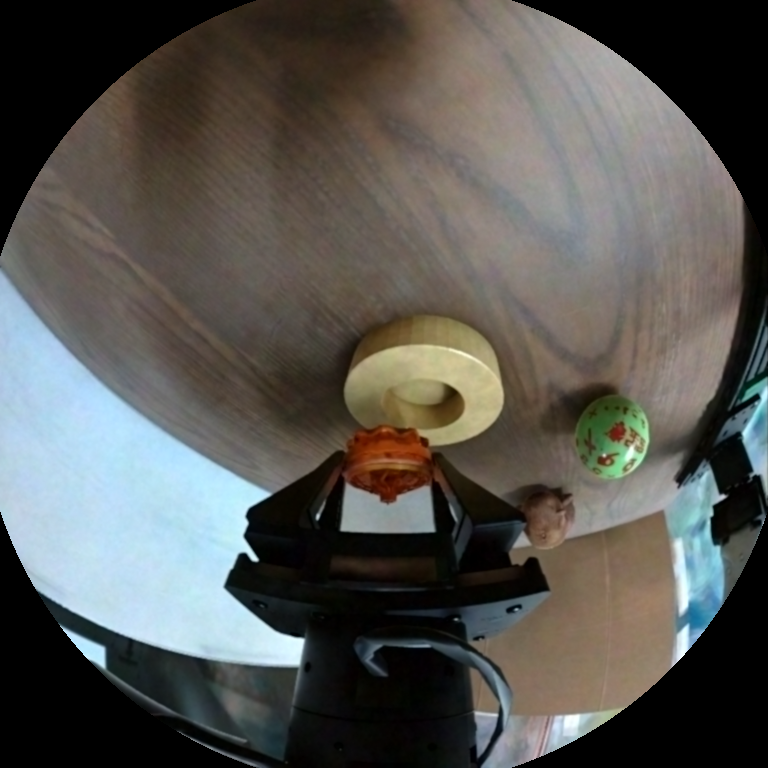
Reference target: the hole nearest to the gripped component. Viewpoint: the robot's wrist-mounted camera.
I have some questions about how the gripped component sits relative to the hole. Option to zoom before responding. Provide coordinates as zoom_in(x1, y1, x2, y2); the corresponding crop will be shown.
zoom_in(290, 330, 500, 540)
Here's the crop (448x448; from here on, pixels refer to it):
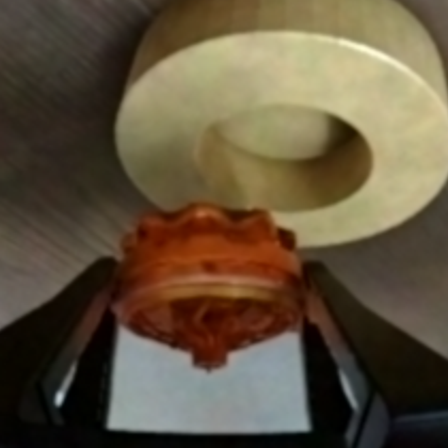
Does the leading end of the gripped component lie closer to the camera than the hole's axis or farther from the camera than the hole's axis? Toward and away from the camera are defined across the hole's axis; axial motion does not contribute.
farther
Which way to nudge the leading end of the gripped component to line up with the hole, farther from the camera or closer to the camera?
closer
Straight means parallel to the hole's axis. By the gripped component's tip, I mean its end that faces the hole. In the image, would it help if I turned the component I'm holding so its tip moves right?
Yes
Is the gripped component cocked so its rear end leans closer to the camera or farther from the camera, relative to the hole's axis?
farther
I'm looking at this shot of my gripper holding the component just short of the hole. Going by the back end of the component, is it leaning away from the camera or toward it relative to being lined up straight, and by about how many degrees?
Away from the camera, 3°
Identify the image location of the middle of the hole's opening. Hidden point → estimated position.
(283, 164)
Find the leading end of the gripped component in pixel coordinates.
(208, 243)
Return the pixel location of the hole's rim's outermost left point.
(194, 155)
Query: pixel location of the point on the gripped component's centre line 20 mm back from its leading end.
(209, 310)
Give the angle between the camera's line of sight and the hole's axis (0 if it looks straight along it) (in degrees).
53
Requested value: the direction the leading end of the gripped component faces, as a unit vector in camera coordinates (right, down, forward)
[0.00, -0.79, 0.61]
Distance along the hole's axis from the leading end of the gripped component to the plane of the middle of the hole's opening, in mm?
26 mm
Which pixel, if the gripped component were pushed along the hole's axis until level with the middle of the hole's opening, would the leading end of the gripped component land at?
(219, 169)
